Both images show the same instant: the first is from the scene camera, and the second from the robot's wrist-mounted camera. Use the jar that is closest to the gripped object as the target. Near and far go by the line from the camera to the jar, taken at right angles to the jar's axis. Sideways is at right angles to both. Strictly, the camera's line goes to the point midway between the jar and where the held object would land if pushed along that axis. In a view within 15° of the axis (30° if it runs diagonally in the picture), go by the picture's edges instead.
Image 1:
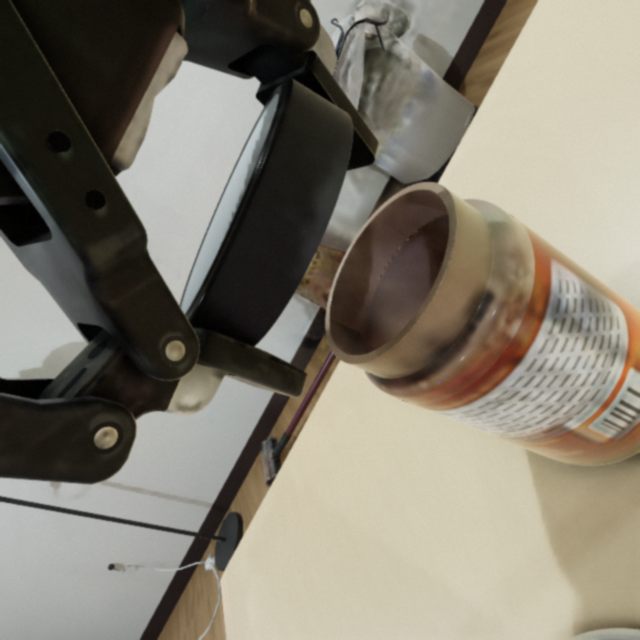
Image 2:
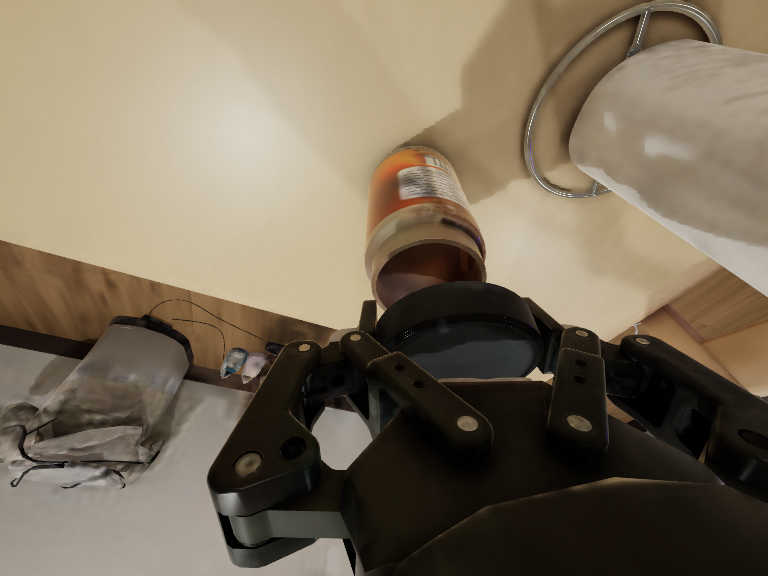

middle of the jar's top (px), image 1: [379, 271]
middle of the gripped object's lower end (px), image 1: [282, 235]
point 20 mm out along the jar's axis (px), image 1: [331, 244]
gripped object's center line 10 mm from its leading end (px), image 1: [250, 220]
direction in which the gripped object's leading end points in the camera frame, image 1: [0.86, 0.36, 0.37]
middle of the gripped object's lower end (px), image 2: [450, 334]
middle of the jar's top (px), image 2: [428, 286]
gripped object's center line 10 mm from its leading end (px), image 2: [454, 352]
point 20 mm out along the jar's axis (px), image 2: [432, 312]
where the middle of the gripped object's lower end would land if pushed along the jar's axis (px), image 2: [439, 282]
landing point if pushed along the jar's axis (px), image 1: [379, 287]
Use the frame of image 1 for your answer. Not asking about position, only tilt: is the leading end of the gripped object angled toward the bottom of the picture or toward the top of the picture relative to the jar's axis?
up
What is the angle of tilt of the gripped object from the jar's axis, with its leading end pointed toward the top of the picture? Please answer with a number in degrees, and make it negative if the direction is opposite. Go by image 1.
2
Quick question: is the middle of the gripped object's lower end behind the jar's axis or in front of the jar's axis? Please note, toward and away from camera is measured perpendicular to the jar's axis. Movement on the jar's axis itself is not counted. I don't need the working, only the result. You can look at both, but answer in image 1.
in front
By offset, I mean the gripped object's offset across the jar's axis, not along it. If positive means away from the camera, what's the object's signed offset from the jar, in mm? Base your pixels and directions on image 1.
-5 mm
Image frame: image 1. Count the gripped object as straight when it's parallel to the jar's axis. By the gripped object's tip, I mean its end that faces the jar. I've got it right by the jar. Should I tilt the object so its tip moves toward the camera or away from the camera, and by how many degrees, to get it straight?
Tip away from the camera, 3°
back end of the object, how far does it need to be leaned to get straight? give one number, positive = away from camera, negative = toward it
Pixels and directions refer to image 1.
-3°
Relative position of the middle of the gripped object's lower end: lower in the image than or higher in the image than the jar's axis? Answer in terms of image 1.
lower
